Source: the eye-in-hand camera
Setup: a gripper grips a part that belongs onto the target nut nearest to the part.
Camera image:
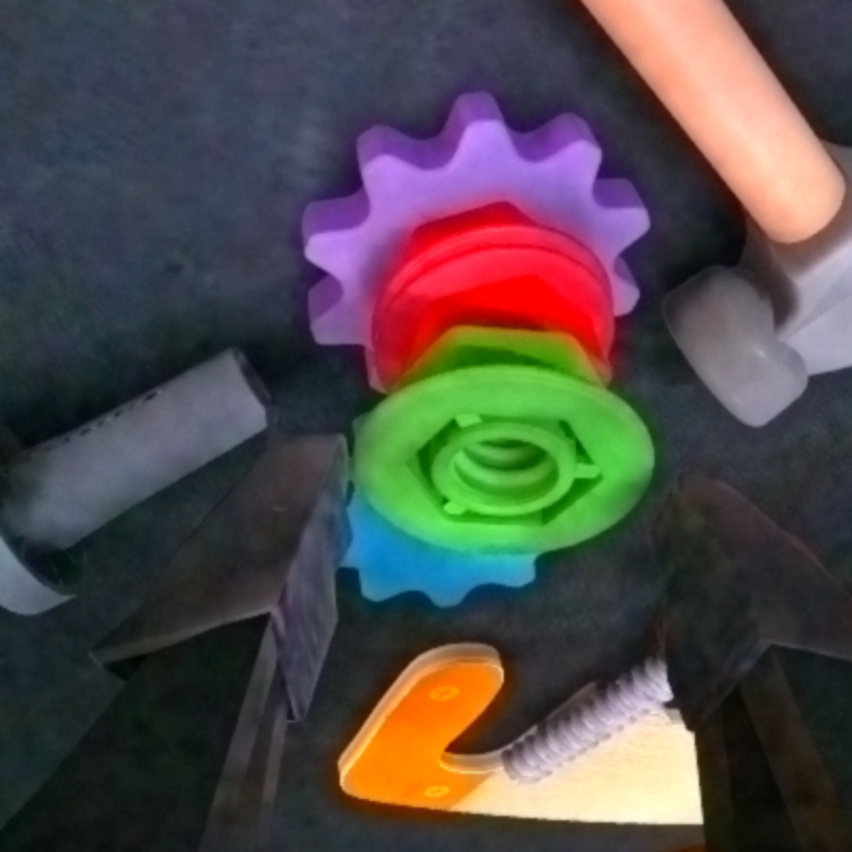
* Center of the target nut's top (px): (513,403)
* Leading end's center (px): (502,397)
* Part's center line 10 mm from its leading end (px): (503,459)
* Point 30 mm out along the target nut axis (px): (571,582)
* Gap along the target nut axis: 0.006 m
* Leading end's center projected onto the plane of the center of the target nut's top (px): (493,367)

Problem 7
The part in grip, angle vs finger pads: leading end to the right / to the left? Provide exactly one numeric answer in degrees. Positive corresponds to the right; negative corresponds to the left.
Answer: +1

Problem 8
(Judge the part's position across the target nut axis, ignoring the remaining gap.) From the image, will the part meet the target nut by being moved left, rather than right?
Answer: No

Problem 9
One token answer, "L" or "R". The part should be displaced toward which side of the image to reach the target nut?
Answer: R

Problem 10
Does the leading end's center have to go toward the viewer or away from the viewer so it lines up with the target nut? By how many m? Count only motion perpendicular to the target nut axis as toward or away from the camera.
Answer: Away, 0.007 m
